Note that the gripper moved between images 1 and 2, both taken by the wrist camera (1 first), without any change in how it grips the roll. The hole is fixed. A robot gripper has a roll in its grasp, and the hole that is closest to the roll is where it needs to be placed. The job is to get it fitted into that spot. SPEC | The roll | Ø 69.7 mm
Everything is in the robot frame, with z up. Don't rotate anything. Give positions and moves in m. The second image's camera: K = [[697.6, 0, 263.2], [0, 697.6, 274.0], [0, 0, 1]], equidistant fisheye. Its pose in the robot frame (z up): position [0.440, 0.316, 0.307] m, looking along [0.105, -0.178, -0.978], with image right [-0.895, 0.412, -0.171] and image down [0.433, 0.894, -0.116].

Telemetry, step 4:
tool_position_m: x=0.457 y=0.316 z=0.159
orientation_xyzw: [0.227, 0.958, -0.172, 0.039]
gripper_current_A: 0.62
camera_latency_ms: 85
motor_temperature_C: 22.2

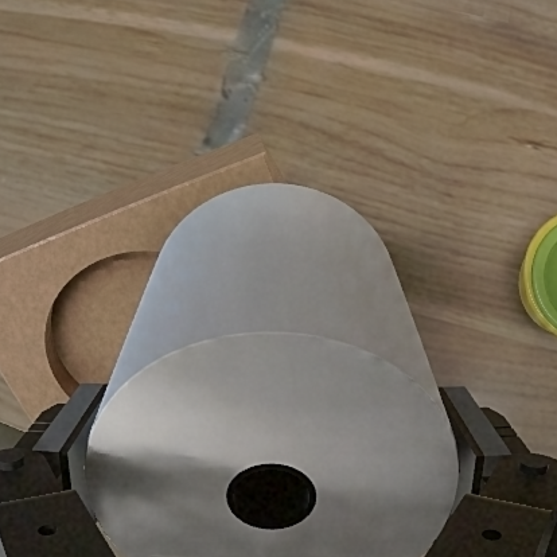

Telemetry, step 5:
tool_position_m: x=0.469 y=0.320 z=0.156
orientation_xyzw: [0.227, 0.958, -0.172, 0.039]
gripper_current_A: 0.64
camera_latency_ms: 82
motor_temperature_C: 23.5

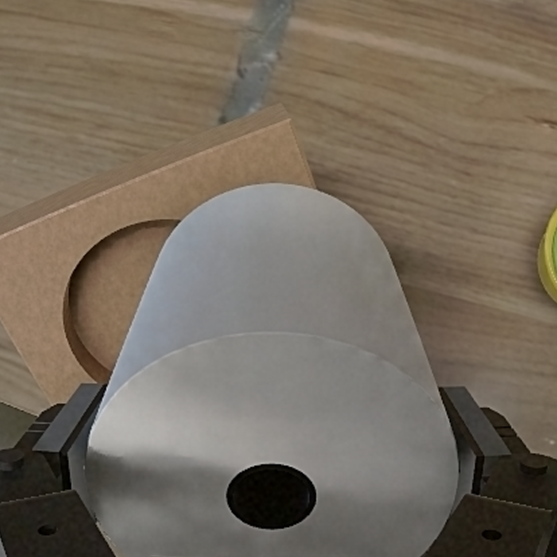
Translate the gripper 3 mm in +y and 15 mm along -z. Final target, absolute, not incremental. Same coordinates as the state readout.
x=0.469 y=0.323 z=0.141
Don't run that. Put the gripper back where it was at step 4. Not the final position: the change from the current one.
x=-0.012 y=-0.004 z=0.003
